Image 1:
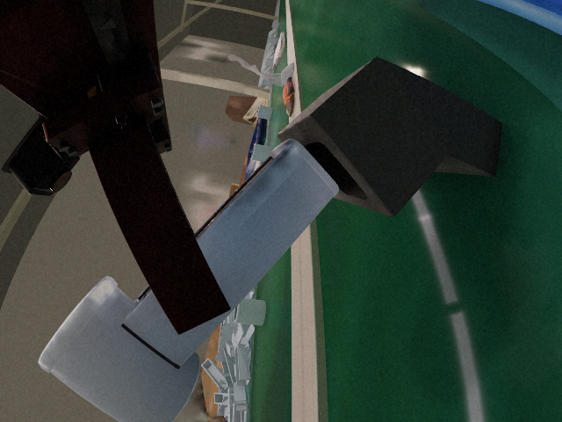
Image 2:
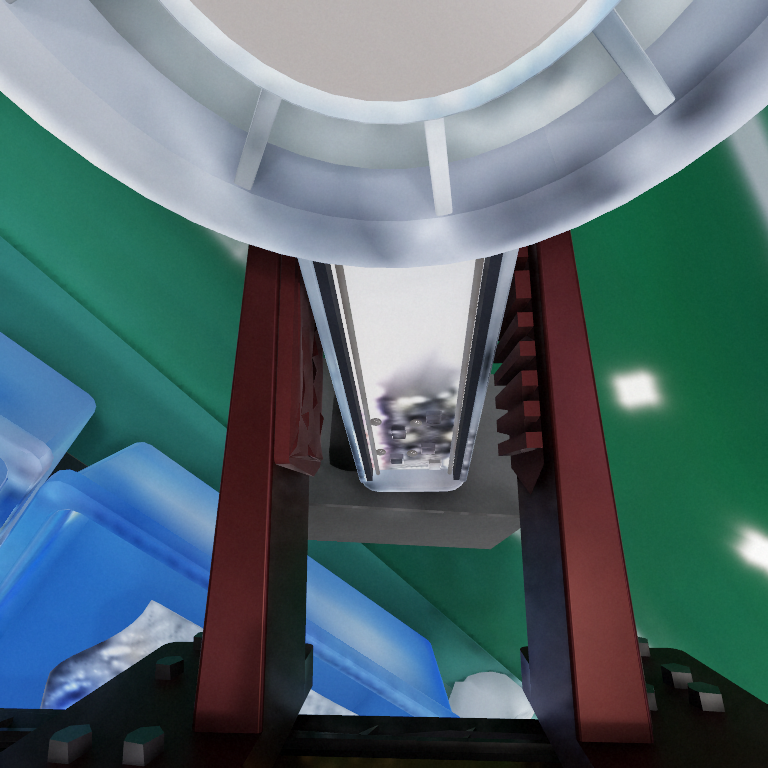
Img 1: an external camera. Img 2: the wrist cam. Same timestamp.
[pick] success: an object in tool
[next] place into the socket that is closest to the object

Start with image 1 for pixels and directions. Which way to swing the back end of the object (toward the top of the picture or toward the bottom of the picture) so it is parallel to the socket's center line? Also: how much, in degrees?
3° up
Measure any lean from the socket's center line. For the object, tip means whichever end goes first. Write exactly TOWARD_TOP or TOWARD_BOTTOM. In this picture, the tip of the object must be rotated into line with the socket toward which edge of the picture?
TOWARD_BOTTOM
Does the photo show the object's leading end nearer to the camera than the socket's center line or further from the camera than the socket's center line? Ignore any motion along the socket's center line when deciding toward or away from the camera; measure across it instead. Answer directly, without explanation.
Further
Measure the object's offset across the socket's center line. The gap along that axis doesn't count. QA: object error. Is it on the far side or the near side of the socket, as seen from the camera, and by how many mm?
Far side, 6.7 mm
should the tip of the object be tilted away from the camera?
no
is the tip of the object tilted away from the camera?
yes
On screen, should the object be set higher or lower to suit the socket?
lower
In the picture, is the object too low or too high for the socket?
It's too high in the picture.
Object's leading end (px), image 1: [305, 168]
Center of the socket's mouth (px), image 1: [334, 171]
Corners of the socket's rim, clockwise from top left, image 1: [301, 145], [321, 140], [371, 201], [344, 194]
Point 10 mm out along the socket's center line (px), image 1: [318, 186]
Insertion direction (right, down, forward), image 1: [0.72, -0.70, 0.02]
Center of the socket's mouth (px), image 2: [379, 424]
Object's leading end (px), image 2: [412, 440]
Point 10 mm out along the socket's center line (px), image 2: [384, 408]
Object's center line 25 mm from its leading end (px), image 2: [410, 395]
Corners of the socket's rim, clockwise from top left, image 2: [335, 376], [425, 384], [429, 476], [327, 469]
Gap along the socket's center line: 7.2 mm
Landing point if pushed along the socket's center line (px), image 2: [407, 450]
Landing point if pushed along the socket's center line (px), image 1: [316, 157]
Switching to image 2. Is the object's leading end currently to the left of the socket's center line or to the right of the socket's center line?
Right
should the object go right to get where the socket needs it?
no
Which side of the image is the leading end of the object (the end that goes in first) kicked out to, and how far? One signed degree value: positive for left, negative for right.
-12°
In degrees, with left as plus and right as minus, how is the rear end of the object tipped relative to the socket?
+12°
